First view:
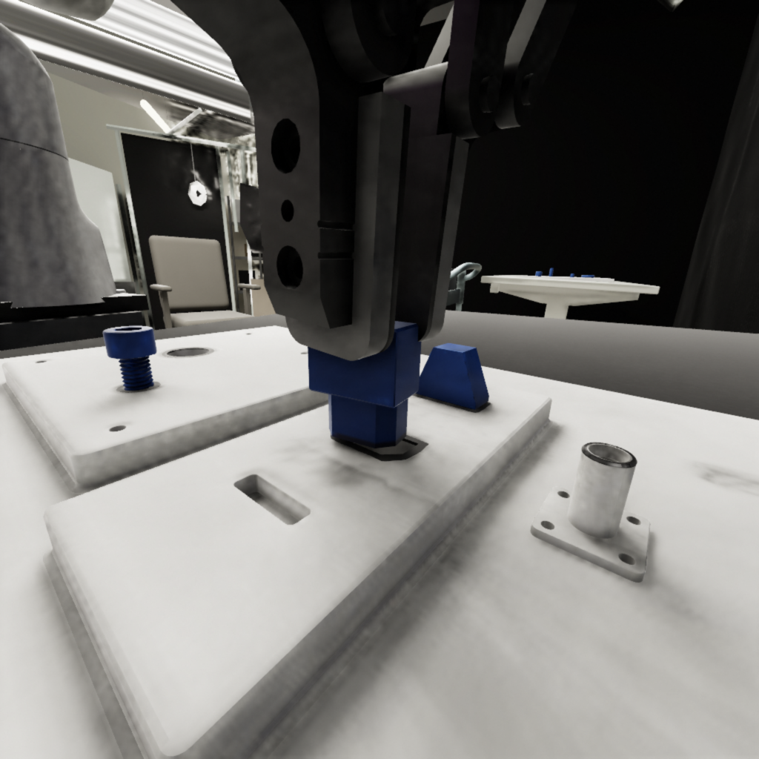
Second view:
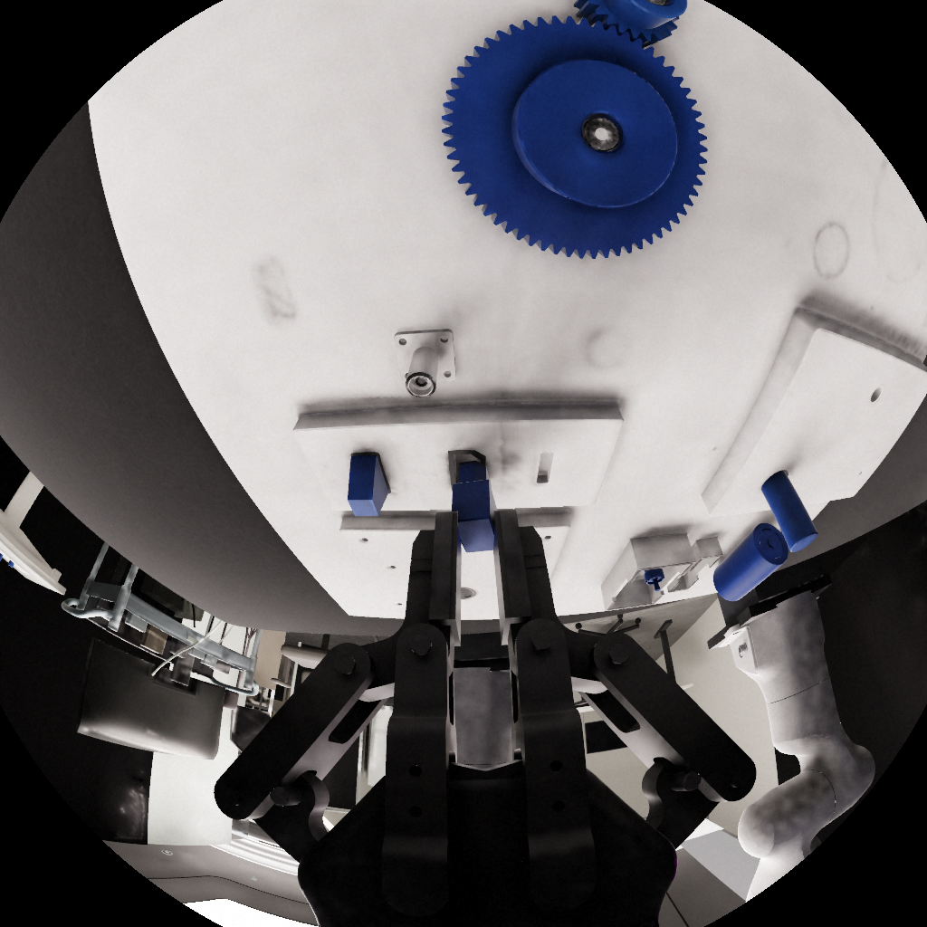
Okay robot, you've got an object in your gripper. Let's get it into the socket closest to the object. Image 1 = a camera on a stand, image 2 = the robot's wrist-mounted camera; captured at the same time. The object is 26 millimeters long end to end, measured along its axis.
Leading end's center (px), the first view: (363, 434)
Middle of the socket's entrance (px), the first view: (374, 438)
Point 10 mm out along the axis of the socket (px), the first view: (375, 398)
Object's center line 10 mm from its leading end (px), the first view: (363, 393)
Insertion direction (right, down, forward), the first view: [-0.03, 0.95, 0.30]
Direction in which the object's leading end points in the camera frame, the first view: [-0.02, 0.96, 0.29]
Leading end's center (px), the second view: (476, 476)
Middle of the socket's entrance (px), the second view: (467, 471)
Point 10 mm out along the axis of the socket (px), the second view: (467, 492)
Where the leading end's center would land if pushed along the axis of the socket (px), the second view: (476, 472)
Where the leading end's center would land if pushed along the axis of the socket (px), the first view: (363, 442)
